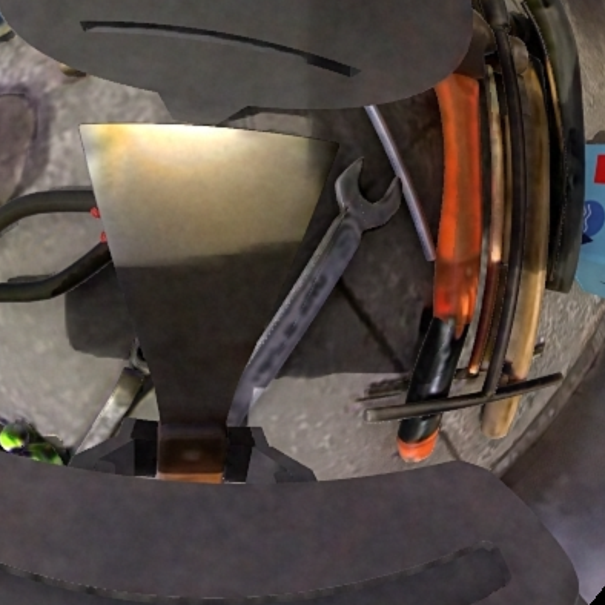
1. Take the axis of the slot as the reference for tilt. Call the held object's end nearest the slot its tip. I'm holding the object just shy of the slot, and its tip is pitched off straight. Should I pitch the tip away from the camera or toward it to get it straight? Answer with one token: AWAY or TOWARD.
AWAY

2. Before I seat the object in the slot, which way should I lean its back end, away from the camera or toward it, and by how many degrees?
Toward the camera, by 13 degrees.

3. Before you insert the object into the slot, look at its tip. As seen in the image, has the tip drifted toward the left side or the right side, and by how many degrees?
The left side, 3 degrees

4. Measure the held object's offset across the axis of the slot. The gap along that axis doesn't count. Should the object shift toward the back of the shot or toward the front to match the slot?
Toward the front

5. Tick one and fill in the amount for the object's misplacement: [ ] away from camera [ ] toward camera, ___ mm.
Away from camera, 3.7 mm

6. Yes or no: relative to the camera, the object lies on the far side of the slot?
Yes
